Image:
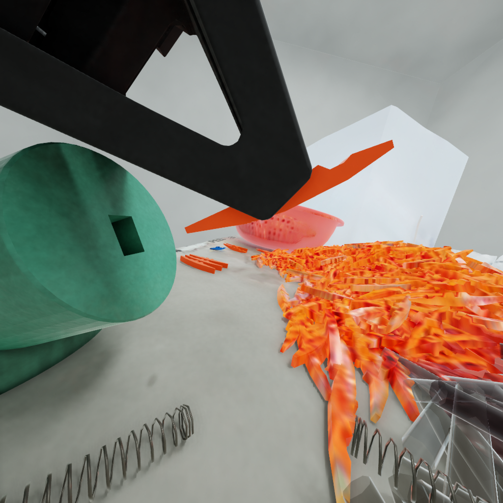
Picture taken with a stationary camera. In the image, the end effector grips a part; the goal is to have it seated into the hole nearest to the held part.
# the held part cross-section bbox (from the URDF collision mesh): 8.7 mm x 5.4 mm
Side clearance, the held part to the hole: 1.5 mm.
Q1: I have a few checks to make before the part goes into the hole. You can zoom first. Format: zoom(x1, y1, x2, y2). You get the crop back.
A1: zoom(10, 70, 260, 320)
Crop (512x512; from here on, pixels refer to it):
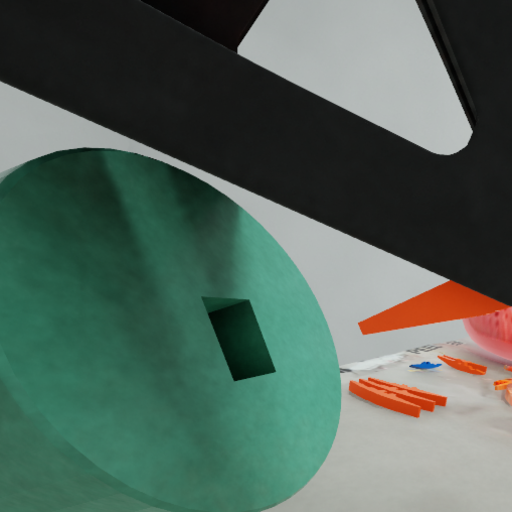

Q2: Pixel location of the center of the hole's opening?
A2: (242, 337)

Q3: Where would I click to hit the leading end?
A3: (370, 329)

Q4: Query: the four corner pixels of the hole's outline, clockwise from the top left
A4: (201, 296), (249, 299), (276, 372), (234, 381)

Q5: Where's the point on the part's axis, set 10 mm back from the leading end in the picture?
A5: (442, 297)

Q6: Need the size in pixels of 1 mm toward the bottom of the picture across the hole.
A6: 7.3

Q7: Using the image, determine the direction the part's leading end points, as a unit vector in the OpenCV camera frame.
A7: [-0.92, 0.37, 0.13]

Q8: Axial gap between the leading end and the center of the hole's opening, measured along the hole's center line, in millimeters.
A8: 21 mm

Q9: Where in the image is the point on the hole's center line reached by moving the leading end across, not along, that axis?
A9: (375, 295)

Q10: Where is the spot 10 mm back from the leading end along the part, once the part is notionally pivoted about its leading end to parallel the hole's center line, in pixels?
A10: (446, 306)

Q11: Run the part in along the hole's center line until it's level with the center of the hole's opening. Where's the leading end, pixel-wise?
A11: (223, 373)

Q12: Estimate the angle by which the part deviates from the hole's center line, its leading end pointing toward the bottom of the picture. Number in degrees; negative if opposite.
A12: 6.4

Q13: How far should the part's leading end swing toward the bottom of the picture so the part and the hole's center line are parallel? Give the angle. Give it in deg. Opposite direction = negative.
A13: -6.4

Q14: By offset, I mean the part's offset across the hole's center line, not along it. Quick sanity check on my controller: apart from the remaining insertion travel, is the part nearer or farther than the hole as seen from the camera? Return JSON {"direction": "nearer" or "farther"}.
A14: {"direction": "nearer"}

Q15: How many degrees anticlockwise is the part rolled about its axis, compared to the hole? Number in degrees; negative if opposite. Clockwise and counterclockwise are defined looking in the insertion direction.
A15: 0.9

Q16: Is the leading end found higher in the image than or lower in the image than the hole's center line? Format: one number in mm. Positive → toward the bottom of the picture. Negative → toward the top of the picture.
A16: 4

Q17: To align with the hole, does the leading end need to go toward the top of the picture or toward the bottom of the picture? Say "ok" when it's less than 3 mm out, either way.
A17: Up
